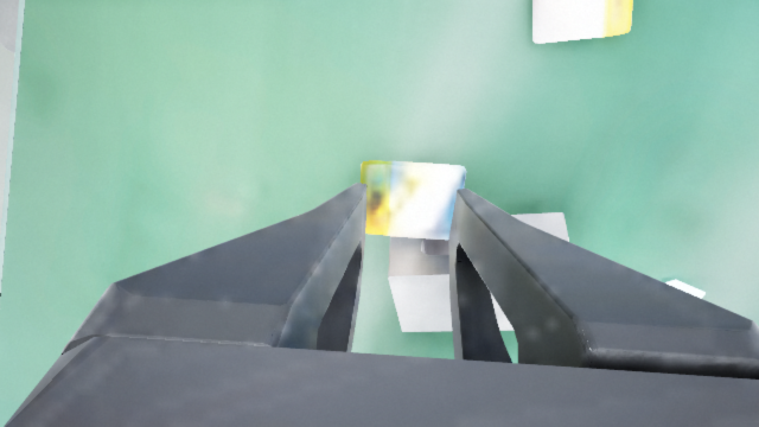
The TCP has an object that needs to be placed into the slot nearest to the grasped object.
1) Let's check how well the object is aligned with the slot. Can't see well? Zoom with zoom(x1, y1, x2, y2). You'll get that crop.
zoom(250, 20, 610, 380)
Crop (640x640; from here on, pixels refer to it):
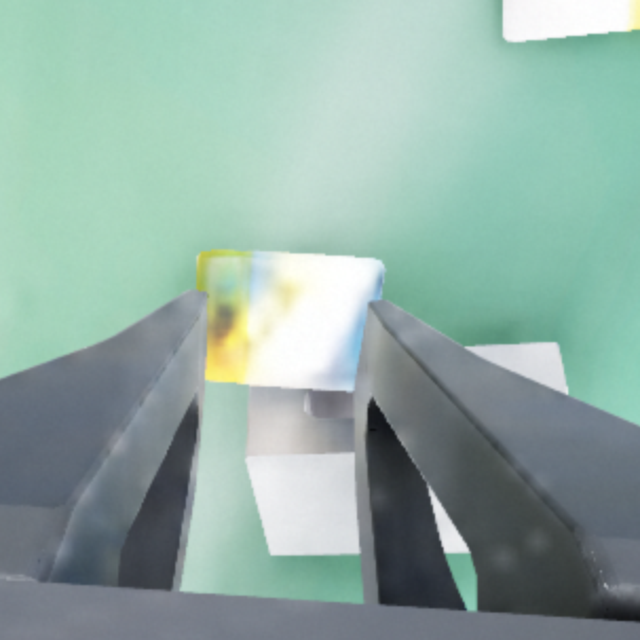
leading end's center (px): (279, 383)
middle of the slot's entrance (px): (394, 399)
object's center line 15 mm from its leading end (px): (286, 299)
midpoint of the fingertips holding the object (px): (283, 335)
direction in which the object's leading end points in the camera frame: [-0.03, 0.75, 0.66]
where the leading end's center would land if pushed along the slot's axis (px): (282, 399)
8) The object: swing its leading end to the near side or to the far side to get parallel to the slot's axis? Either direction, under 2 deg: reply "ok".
far side
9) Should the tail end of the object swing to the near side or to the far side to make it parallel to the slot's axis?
near side
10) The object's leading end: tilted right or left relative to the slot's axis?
left
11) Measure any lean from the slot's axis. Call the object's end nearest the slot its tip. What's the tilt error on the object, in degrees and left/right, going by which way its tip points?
10° left
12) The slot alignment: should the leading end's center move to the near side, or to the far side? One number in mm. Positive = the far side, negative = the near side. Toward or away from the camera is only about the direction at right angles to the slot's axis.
-1.8
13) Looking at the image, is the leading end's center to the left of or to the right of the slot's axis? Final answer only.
left
